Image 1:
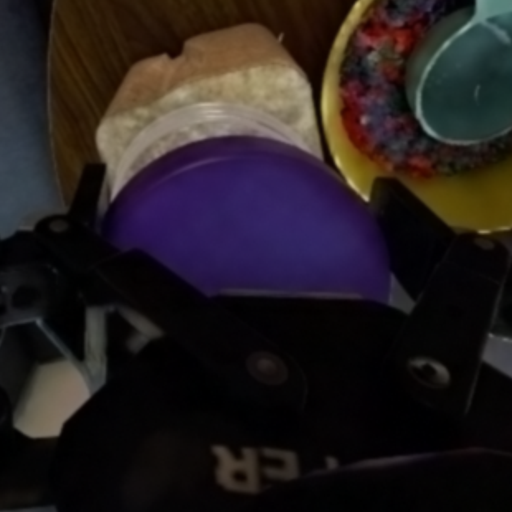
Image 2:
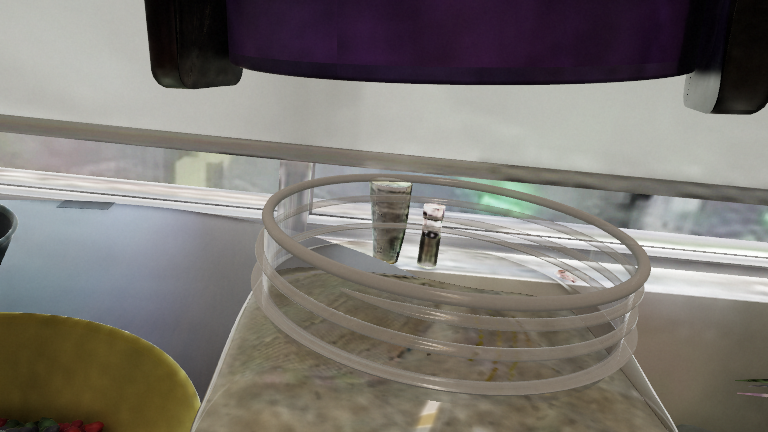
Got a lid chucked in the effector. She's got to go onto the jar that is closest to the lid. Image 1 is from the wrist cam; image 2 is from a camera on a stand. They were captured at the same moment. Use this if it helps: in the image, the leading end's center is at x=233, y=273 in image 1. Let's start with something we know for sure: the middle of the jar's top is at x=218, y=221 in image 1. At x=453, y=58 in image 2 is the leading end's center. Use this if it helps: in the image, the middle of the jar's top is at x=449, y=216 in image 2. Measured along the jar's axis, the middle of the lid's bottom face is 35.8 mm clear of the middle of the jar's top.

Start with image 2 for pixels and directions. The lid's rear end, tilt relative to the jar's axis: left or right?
Left
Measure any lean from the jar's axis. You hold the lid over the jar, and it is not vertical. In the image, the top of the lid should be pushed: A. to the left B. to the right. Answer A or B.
B
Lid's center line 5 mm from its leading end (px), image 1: x=235, y=281
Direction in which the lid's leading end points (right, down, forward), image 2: [0.00, 0.94, 0.35]
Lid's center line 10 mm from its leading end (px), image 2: x=456, y=8
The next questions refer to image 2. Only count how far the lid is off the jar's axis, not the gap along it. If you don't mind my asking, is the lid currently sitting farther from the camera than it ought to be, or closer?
closer
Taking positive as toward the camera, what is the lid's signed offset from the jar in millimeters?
+1.3 mm
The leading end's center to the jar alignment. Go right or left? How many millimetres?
Right, 3.8 mm
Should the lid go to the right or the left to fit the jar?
It should go to the right.
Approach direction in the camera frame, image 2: [-0.10, 0.95, 0.28]
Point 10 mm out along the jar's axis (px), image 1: x=219, y=235
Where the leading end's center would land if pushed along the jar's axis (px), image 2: x=433, y=216
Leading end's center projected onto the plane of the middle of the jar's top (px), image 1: x=227, y=218
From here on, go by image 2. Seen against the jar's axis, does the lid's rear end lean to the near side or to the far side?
Near side
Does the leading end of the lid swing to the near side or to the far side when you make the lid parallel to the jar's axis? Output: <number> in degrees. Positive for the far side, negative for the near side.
-4.3
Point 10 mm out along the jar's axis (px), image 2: x=455, y=175
